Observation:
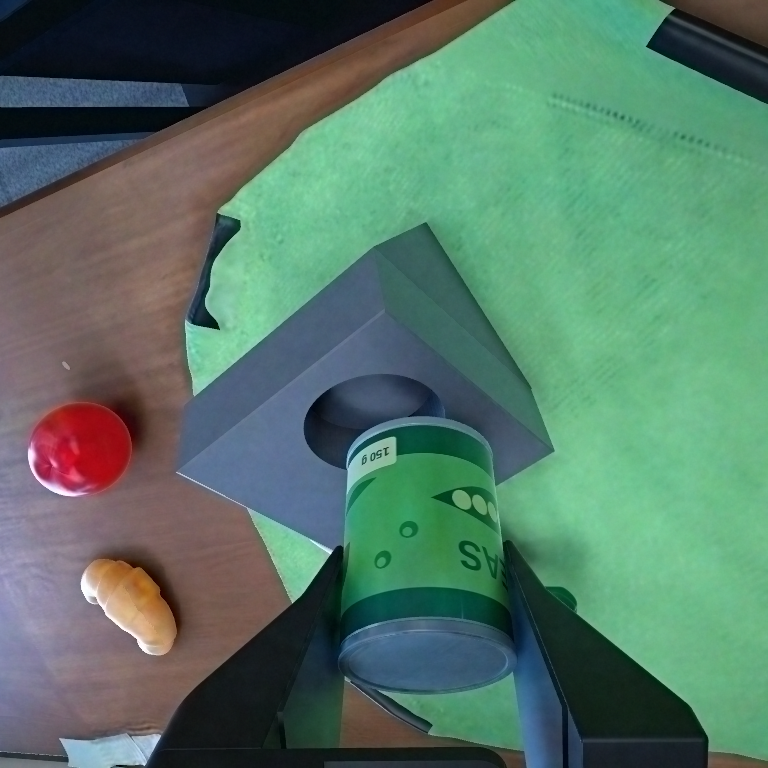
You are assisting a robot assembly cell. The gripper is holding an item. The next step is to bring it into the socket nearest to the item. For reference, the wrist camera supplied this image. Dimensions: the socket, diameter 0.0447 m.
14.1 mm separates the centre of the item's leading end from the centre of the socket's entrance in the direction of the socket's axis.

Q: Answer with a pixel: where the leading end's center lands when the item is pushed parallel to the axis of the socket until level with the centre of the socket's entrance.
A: (412, 426)
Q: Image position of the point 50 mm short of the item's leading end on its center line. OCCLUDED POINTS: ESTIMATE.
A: (425, 622)
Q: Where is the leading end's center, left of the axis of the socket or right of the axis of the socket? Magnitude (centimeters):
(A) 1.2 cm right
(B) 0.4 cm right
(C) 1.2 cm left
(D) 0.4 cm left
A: A
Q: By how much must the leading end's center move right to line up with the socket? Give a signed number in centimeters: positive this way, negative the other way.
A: -1.2
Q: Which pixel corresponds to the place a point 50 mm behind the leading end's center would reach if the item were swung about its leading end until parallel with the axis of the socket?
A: (449, 613)
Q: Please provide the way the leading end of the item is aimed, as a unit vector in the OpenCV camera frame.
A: [0.00, -0.75, 0.66]
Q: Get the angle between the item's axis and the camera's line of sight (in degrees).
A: 55.1 degrees
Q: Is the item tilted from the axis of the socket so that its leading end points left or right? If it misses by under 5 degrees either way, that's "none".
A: right
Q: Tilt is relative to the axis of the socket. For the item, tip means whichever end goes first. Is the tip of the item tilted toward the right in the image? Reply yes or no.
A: yes
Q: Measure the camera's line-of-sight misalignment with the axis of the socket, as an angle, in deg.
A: 47.3 degrees
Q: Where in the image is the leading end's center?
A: (419, 460)
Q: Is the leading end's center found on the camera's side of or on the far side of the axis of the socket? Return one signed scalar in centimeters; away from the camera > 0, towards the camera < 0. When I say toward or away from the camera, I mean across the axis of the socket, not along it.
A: 0.3
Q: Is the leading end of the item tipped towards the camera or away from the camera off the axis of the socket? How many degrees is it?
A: towards, 4.3 degrees
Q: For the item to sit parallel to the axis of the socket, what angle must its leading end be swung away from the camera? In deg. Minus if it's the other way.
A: 4.3
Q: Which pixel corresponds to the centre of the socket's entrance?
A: (375, 426)
